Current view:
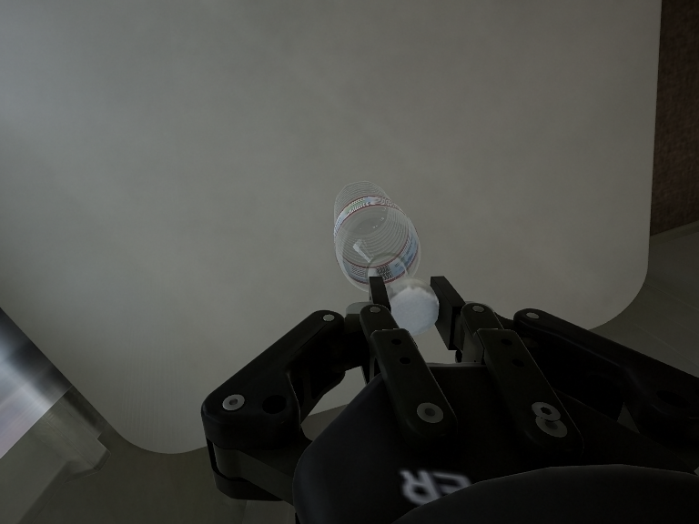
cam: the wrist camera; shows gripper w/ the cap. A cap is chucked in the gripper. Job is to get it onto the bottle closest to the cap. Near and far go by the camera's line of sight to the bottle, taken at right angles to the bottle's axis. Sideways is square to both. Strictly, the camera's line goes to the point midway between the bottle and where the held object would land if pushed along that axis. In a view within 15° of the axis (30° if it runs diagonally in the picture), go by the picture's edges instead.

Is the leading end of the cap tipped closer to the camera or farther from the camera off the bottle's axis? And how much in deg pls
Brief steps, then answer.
If it were straight, the cap would be seen about 33° from end-on
It's seen about 27° from end-on
Its rear end leans 33 - 27 = 6° closer to the camera, so its leading end points farther from the camera
Answer: Farther, 6°
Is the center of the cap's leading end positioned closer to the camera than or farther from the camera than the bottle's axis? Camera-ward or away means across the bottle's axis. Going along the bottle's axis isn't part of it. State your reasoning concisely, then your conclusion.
Leading end at (407, 301), bottle at (390, 280)
Gap along the axis ≈ 24.0 mm
Pushed straight on, it lands at (398, 281)
Its miss has a component of 3.4 px farther from the camera
Scale that way ≈ 1.5 px/mm
Offset = 3.4 / 1.5 = 2.3 mm
Answer: Farther
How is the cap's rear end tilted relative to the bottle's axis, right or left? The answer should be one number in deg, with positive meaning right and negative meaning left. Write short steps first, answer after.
Leading end at (407, 301)
10 mm back along its center line: (411, 310)
If it were straight, that would be at (412, 312)
The difference has a component of 0.0 px left
At about 2.06 px/mm, that's 0.0 / 2.06 = 0.0 mm
Its rear end leans asin(0.0 / 10) = 0° that way
Answer: 0
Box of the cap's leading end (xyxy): [380, 276, 434, 326]
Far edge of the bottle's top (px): (396, 296)
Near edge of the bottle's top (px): (383, 264)
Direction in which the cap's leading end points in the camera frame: [-0.01, -0.30, 0.95]
